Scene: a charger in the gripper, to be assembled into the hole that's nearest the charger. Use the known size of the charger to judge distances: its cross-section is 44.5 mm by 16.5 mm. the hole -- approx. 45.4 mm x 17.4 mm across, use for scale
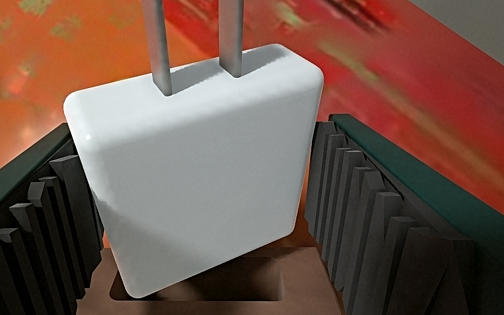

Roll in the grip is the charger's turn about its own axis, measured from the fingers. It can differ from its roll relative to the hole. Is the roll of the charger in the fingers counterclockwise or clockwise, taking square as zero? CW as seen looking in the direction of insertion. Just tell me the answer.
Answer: Counterclockwise

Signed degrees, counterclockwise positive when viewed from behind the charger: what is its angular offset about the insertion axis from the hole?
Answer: +27

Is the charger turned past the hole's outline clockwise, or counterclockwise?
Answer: counterclockwise

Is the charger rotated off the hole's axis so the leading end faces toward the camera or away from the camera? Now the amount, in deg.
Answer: Away, 16 degrees

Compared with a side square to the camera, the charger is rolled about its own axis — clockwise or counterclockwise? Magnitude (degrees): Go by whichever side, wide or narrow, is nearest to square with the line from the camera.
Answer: Counterclockwise, 23 degrees
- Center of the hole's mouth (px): [198, 277]
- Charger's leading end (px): [206, 245]
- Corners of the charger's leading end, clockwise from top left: [115, 254], [262, 198], [294, 235], [133, 304]
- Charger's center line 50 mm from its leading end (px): [195, 53]
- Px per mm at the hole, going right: 3.7
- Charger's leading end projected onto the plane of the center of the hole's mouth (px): [207, 277]
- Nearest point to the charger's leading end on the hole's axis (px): [196, 244]
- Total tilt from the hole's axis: 16 degrees
